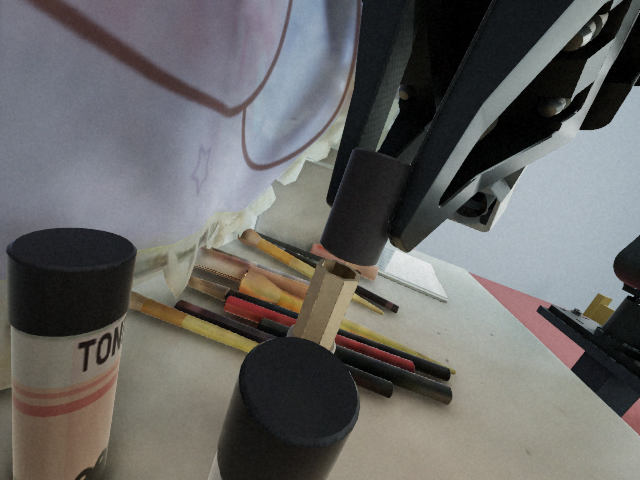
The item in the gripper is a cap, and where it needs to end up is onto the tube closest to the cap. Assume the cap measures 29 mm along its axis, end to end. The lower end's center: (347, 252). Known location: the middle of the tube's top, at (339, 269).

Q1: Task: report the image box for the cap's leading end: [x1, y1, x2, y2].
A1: [319, 240, 376, 267]
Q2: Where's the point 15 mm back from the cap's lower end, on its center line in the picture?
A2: (366, 206)
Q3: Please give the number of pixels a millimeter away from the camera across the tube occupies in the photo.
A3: 1.2
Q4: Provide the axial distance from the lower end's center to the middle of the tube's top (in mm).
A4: 5.4 mm
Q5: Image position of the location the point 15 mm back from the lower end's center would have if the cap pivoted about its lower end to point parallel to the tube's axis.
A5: (366, 206)
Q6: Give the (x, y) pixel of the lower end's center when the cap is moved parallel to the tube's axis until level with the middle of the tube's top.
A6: (341, 268)
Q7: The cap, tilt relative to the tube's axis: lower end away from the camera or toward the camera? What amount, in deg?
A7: toward, 0.7°
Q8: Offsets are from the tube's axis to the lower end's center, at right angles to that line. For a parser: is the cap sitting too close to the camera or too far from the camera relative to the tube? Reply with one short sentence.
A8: It is too far from the camera.
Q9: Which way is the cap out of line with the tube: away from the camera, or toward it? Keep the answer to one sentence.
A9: It is out of line away from the camera.
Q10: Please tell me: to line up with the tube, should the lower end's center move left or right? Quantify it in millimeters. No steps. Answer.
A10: left, 0.5 mm
